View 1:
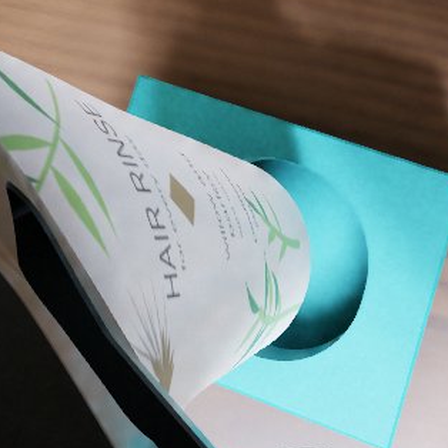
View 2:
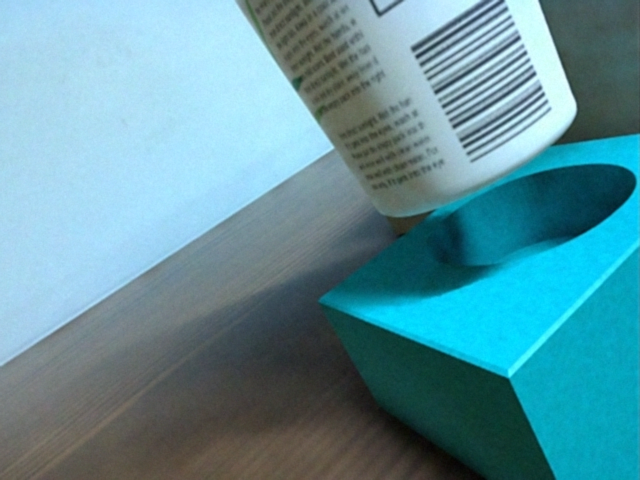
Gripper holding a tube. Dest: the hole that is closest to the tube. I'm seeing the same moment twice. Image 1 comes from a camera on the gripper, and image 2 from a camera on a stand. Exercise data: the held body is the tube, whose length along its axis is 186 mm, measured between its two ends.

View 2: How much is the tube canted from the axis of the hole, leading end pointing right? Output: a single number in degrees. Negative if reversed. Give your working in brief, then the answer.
Leading end at [469, 161]
30 mm back along its center line: [407, 46]
If it were straight, that would be at [417, 40]
The difference has a component of 11.3 px left
At about 4.83 px/mm, that's 11.3 / 4.83 = 2.3 mm
Its rear end leans asin(2.3 / 30) = 4° that way, so its leading end points right
So: 4
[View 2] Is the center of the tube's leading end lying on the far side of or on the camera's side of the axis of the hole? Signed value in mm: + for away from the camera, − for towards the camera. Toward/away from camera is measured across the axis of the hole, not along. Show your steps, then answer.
Leading end at [469, 161], hole at [519, 211]
Gap along the axis ≈ 20.6 mm
Pushed straight in, it lands at [500, 234]
Its miss has a component of 14.9 px towards the camera
Scale that way ≈ 1.6 px/mm
Offset = 14.9 / 1.6 = 9.3 mm
So: -9.3
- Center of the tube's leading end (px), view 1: [214, 256]
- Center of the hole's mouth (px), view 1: [271, 257]
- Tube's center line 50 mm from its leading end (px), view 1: [160, 252]
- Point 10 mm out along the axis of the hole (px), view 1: [266, 259]
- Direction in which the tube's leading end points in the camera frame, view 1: [0.29, 0.26, 0.92]
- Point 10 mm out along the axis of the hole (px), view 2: [506, 178]
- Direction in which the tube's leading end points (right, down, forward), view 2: [0.53, 0.81, 0.25]
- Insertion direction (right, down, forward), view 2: [0.47, 0.84, 0.28]
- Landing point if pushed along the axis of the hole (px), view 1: [229, 252]
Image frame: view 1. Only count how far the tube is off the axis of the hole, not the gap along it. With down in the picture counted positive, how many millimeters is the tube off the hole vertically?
-1.2 mm
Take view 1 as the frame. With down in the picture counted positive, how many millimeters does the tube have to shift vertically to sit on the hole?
1.2 mm
